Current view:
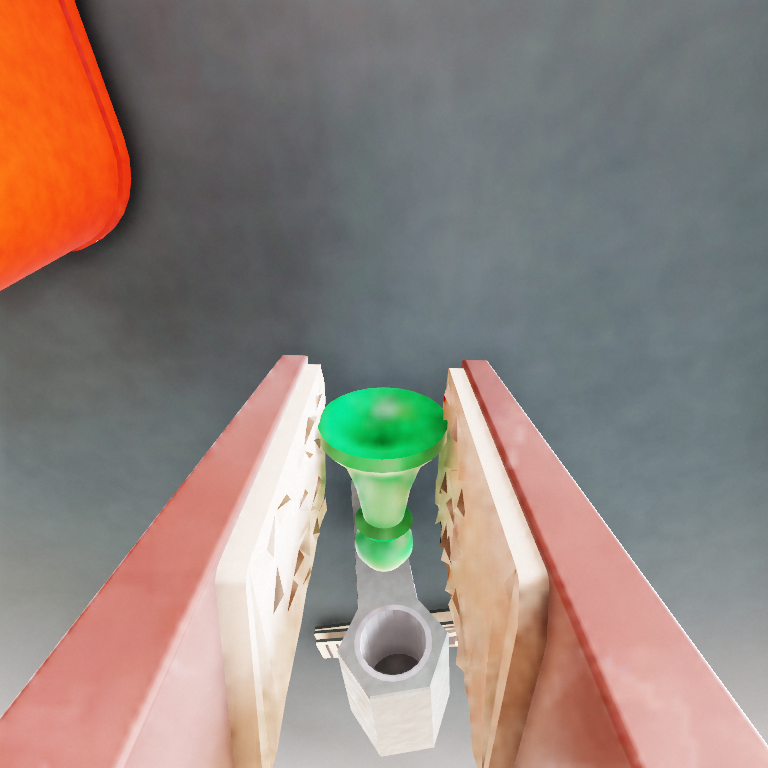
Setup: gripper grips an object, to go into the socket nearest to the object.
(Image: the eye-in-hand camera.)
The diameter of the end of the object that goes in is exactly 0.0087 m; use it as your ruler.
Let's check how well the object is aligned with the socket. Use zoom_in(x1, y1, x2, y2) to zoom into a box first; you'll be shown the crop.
zoom_in(220, 398, 590, 768)
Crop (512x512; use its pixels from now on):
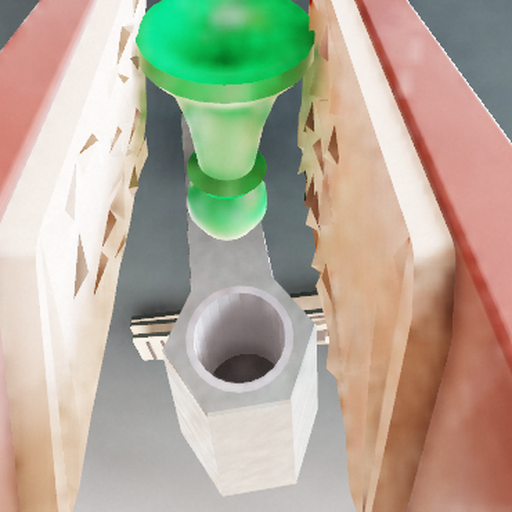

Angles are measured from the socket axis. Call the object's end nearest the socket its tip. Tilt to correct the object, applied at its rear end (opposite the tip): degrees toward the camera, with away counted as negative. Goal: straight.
3°

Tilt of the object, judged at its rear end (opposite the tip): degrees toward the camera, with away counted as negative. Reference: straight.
-3°

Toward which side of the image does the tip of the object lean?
Left
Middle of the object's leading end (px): (227, 223)
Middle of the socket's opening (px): (239, 335)
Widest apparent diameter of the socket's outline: 93 px
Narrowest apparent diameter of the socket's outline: 90 px
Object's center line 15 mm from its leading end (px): (226, 121)
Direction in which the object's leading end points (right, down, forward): [0.01, 0.87, 0.48]
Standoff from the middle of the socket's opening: 22.8 mm
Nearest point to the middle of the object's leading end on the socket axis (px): (225, 224)
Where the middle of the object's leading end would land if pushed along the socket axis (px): (240, 335)
